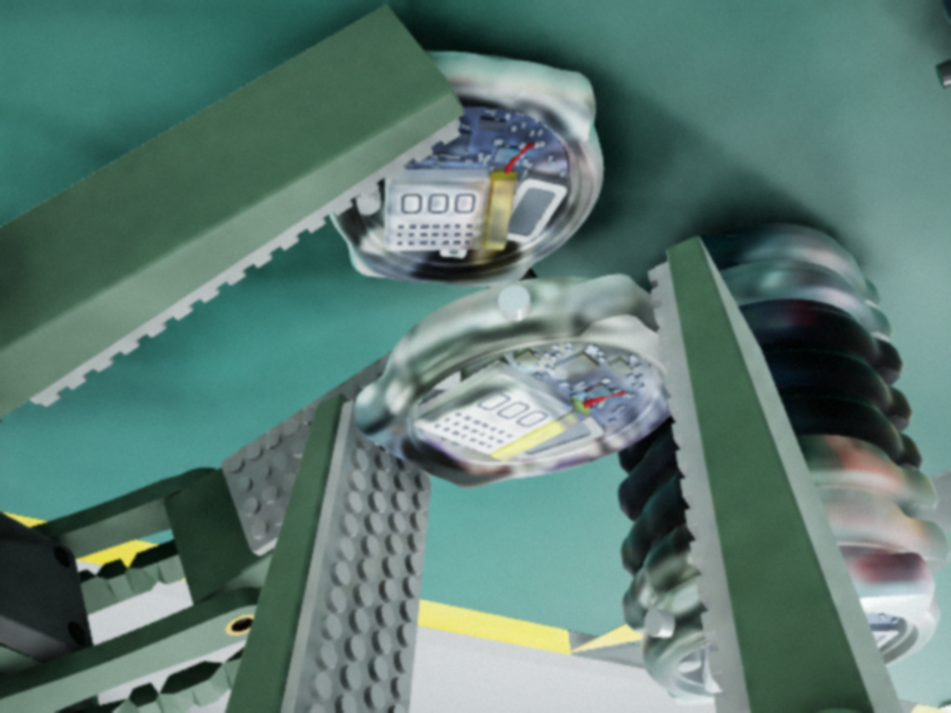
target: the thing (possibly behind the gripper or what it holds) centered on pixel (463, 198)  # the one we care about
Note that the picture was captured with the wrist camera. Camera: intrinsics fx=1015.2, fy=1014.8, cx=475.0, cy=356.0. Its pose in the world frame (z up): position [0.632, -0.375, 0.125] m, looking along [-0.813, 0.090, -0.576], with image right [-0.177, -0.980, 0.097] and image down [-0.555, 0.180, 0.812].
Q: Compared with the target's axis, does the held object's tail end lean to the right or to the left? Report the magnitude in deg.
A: 2° right
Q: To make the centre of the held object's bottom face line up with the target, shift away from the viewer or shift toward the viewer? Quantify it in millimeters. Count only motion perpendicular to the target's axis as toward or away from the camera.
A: 7 mm toward
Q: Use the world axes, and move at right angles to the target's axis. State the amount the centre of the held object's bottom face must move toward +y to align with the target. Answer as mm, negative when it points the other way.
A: +6
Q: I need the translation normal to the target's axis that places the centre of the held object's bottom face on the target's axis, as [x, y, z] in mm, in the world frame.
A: [7.0, 5.8, 0.0]
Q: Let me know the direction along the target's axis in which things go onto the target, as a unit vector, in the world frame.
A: [0.00, 0.00, -1.00]
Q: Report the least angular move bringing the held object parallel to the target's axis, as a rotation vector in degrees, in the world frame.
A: [-2, 4, 0]
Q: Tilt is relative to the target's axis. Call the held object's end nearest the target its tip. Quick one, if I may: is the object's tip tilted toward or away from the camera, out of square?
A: Toward
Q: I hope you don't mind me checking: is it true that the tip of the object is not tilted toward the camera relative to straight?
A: No
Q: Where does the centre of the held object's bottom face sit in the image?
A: (527,360)
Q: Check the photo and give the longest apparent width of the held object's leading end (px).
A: 290
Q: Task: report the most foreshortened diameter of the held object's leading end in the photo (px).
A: 149
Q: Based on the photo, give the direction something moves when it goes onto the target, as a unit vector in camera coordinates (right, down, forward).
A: [-0.10, -0.81, 0.58]
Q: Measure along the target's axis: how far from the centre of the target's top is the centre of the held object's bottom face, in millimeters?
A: 28 mm
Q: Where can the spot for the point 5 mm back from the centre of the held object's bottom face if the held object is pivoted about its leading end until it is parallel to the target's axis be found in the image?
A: (531,388)
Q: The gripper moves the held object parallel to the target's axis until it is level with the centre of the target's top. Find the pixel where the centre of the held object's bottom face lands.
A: (505,220)
